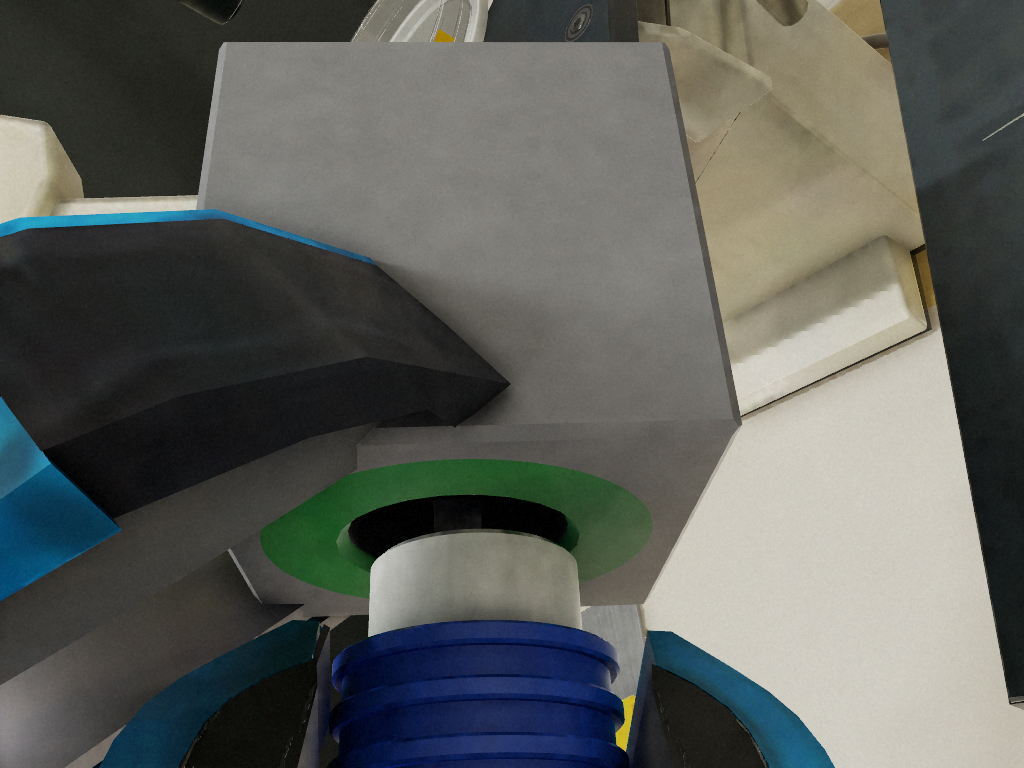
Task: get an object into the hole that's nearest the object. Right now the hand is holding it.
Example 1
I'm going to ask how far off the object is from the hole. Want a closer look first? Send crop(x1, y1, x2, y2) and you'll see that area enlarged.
crop(300, 378, 690, 768)
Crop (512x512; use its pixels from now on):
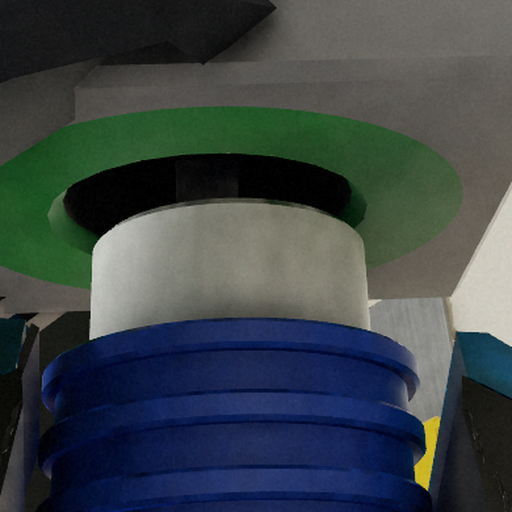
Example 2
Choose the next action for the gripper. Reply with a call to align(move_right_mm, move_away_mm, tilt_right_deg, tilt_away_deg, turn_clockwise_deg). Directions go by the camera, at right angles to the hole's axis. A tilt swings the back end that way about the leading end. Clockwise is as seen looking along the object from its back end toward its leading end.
align(-2.4, -7.3, 1, 1, 0)
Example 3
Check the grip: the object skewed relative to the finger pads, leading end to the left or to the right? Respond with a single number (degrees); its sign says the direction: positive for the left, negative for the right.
0.9
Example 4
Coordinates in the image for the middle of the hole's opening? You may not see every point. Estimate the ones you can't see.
(207, 215)
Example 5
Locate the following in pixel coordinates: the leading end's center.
(228, 247)
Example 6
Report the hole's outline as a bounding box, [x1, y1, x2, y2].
[53, 154, 356, 265]
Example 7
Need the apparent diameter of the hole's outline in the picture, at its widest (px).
303
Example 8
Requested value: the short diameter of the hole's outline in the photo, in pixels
109
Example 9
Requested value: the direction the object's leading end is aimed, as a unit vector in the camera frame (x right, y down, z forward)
[-0.04, -0.86, 0.52]
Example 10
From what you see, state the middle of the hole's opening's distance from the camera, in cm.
14.7 cm
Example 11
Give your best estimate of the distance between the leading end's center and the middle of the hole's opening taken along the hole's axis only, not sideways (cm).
0.13
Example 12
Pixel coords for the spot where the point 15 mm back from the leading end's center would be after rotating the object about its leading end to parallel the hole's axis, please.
(234, 374)
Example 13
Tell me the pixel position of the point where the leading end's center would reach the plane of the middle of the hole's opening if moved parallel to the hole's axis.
(228, 236)
